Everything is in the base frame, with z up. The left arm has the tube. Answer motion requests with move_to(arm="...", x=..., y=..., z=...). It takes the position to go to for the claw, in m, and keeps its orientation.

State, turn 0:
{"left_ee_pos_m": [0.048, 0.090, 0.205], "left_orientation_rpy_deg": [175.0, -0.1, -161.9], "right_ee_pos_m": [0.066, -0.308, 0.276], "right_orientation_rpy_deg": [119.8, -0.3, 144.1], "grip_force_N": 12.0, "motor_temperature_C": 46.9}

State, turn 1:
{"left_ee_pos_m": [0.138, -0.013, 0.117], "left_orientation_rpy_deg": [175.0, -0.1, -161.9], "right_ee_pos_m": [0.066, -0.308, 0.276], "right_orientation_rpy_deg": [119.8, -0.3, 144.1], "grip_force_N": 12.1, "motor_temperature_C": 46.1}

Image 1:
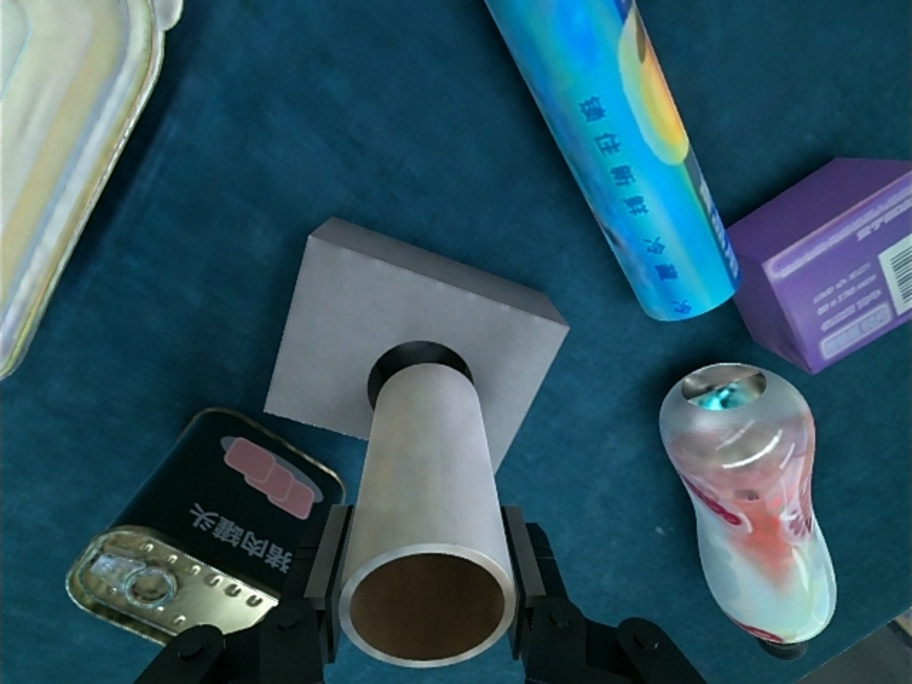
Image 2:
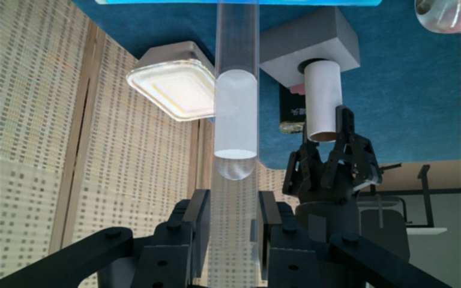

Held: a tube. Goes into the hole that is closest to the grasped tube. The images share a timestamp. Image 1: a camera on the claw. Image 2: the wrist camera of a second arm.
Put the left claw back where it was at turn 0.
move_to(arm="left", x=0.048, y=0.090, z=0.205)
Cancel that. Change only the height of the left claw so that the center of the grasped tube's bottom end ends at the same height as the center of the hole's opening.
move_to(arm="left", x=0.138, y=-0.013, z=0.115)
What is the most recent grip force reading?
12.1 N
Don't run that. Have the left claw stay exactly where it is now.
move_to(arm="left", x=0.138, y=-0.013, z=0.117)
